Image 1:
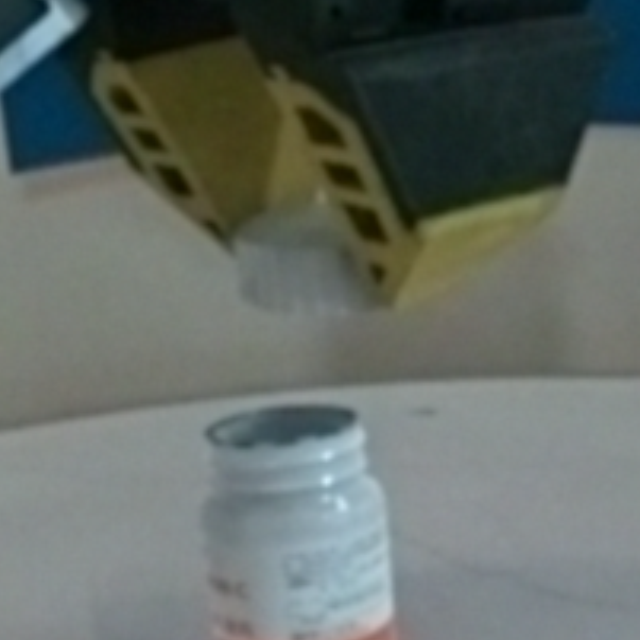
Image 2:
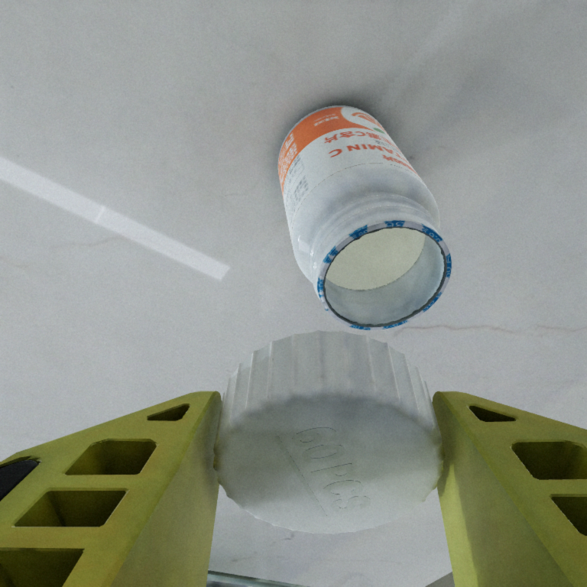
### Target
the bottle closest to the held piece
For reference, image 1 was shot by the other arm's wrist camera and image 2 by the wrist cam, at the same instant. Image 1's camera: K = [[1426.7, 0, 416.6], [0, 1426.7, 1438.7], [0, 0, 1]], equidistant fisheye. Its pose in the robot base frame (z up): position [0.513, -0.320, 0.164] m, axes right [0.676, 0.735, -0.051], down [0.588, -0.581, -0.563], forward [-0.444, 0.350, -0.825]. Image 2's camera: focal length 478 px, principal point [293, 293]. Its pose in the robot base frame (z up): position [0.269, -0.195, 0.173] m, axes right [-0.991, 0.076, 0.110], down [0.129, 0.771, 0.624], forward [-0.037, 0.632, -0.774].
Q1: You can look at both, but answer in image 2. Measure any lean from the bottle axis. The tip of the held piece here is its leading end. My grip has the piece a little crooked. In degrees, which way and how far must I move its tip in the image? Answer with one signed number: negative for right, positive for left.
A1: 6°

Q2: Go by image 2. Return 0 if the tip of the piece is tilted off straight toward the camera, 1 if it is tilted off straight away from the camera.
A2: 1

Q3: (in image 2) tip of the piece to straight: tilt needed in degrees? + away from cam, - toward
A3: -7°

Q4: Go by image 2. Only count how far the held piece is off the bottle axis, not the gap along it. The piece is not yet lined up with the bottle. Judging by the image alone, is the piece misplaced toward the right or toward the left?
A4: Toward the left

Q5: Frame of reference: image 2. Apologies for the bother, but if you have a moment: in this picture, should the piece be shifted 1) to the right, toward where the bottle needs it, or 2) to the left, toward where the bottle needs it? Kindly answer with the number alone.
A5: 1
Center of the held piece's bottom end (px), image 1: [341, 285]
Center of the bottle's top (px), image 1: [281, 422]
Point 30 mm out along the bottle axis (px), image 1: [268, 303]
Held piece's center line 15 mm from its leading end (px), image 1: [337, 222]
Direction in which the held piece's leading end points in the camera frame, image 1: [0.03, 0.43, 0.90]
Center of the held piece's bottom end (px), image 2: [325, 409]
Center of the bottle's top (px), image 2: [385, 281]
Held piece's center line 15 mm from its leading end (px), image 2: [328, 472]
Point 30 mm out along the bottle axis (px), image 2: [421, 366]
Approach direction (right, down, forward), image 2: [-0.11, -0.62, 0.77]
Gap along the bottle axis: 35.1 mm
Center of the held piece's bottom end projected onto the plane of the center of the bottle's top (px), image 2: [303, 300]
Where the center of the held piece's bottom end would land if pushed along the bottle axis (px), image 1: [353, 432]
